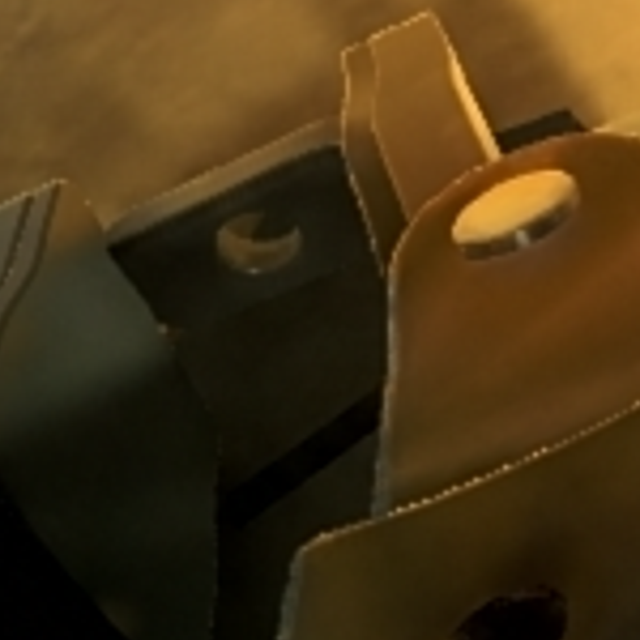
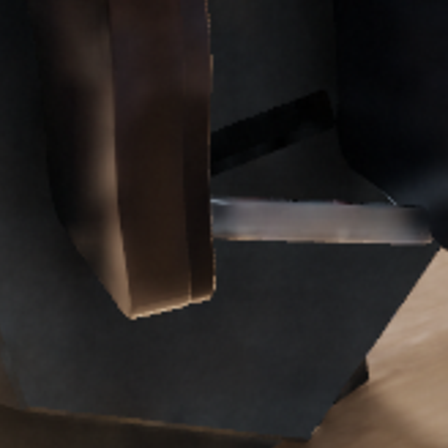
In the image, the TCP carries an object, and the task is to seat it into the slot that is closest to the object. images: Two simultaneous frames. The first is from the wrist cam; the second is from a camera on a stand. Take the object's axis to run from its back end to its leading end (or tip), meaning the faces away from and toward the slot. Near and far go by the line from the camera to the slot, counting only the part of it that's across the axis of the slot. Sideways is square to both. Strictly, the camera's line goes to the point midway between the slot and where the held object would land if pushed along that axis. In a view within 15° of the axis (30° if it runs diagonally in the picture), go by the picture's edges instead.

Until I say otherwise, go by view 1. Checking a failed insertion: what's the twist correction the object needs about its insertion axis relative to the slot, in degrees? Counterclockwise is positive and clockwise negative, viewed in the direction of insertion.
22°
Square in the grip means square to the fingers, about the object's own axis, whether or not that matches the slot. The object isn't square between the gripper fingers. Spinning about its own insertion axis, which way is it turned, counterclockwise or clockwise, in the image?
clockwise
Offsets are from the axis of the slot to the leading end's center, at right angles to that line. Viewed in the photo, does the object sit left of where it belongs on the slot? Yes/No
No
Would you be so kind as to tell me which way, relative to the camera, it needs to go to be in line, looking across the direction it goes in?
Toward the camera
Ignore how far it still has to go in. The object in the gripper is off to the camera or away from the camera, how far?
Away from the camera, 3.8 mm.
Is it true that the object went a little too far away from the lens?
Yes
